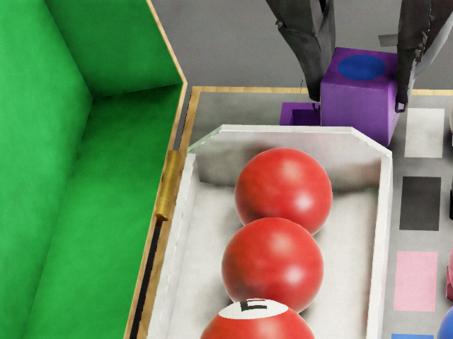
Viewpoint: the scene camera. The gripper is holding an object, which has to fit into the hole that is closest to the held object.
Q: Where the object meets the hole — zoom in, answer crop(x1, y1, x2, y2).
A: crop(183, 50, 453, 320)
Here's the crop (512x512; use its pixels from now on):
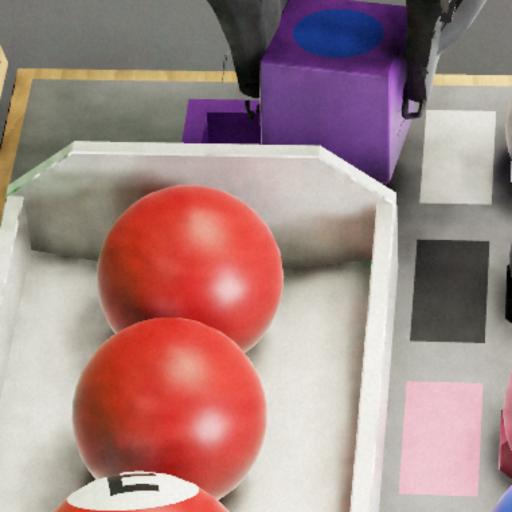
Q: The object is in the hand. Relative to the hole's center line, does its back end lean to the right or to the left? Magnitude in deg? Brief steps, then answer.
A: Bottom at (338, 141)
20 mm back along its center line: (338, 43)
If it were straight, that would be at (334, 51)
The difference has a component of 4.3 px to the right
At about 6.05 px/mm, that's 4.3 / 6.05 = 0.7 mm
Its back end leans asin(0.7 / 20) = 2° that way, so its bottom points to the left
Answer: Right, 2°
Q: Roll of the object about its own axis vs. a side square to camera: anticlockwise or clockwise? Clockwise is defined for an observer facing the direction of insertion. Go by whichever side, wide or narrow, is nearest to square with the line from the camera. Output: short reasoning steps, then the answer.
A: Across its bottom, its midline runs from (275, 134) to (402, 149)
Square to the camera, that would run from (273, 142) to (403, 141)
So it's rolled about 12° clockwise
Answer: Clockwise
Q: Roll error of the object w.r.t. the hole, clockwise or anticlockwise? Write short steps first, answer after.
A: Across its bottom, its midline runs from (275, 134) to (402, 149)
Matched to the hole, that would run from (274, 138) to (403, 144)
So it's rolled about 7° clockwise
Answer: Clockwise
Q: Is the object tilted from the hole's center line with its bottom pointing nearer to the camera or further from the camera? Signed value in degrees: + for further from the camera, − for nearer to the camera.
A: -6
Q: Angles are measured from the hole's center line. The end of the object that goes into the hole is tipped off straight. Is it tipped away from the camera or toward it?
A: toward
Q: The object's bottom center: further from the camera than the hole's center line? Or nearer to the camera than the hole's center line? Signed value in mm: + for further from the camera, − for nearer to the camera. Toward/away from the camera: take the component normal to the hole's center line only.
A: -2.8
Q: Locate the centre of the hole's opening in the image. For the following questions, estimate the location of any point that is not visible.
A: (271, 160)
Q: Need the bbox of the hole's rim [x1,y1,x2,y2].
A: [189, 111, 351, 211]
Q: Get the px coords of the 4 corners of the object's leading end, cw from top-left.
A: (290, 98), (415, 113), (389, 186), (260, 170)
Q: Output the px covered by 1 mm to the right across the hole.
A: 5.8
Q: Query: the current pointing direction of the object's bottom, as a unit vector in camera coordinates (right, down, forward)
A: [0.05, 0.80, 0.59]
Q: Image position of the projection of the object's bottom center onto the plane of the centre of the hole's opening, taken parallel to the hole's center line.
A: (339, 167)
